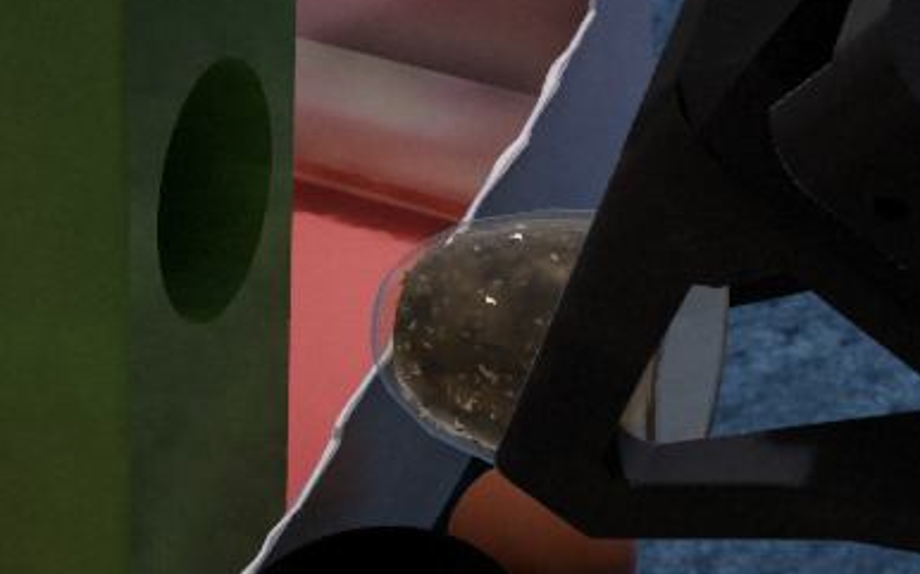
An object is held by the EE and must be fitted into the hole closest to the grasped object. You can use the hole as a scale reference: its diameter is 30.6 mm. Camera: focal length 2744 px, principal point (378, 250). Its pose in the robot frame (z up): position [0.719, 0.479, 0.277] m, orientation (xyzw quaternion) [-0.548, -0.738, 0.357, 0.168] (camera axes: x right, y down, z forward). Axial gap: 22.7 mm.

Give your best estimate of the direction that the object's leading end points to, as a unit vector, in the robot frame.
[0.01, -1.00, -0.02]

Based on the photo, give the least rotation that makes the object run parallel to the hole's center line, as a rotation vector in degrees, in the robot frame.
[-1, 0, 0]

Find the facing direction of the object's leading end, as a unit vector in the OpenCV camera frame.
[-0.93, -0.13, 0.35]

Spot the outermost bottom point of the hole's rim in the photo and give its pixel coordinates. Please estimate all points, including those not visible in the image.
(195, 325)

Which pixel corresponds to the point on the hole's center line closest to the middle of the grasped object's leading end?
(403, 219)

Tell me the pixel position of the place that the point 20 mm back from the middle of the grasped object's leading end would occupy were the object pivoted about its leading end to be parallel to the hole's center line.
(561, 347)

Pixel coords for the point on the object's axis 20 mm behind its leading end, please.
(561, 344)

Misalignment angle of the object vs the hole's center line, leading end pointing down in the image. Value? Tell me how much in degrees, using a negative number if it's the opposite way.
1

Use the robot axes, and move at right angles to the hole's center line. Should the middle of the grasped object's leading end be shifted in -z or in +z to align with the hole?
+z

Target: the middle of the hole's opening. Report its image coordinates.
(217, 191)

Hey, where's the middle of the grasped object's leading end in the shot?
(389, 319)

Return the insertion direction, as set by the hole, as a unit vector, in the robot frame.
[0.00, -1.00, 0.00]

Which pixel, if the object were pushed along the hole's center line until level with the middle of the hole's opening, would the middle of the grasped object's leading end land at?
(203, 288)

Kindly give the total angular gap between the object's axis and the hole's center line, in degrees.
1
